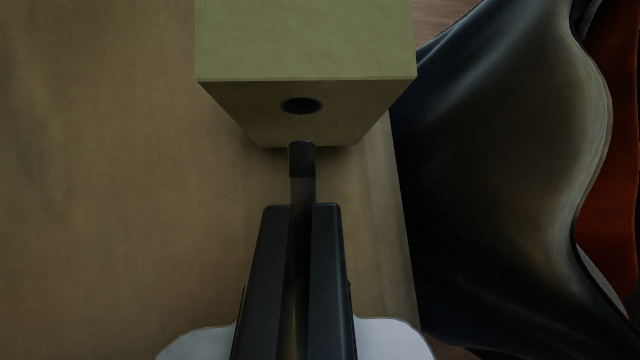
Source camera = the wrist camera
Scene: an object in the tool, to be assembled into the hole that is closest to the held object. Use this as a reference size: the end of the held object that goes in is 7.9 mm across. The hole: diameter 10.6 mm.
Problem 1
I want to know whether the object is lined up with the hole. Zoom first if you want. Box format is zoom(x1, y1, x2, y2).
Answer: zoom(220, 90, 410, 280)
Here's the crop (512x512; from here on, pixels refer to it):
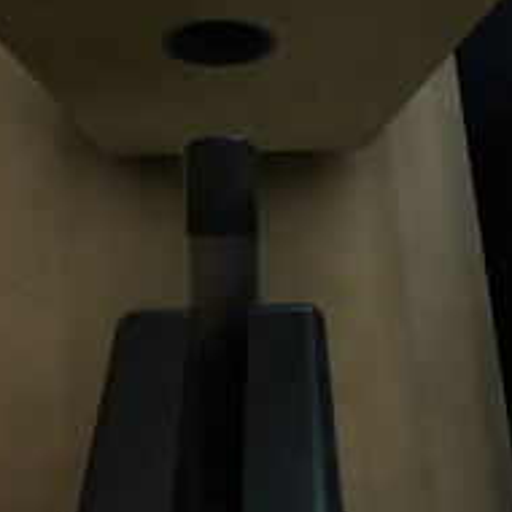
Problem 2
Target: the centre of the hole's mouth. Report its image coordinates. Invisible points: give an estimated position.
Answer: (220, 45)
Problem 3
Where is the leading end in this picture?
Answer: (219, 138)
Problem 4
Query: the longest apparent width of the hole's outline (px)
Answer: 104 px
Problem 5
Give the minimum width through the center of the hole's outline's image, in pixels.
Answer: 43 px
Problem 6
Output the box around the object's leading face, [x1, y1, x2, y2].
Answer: [181, 133, 255, 142]
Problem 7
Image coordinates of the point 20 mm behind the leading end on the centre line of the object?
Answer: (224, 323)
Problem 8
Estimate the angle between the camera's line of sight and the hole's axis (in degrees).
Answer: 66.7°
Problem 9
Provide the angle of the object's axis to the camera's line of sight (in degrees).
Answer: 83.0°
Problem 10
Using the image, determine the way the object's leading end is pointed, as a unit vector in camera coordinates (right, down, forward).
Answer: [-0.03, -1.00, -0.05]
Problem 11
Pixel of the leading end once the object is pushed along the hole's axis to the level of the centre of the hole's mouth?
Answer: (216, 57)
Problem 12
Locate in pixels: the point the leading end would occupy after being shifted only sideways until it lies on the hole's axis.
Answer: (222, 130)
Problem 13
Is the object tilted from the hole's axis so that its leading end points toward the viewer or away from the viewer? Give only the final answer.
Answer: toward
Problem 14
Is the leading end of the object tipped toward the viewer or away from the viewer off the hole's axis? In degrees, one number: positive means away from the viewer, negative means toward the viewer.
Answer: -7.9
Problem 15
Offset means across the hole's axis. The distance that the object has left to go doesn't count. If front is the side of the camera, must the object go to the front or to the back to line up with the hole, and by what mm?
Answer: To the front, 3.2 mm.
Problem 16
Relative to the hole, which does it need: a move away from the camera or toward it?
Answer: toward
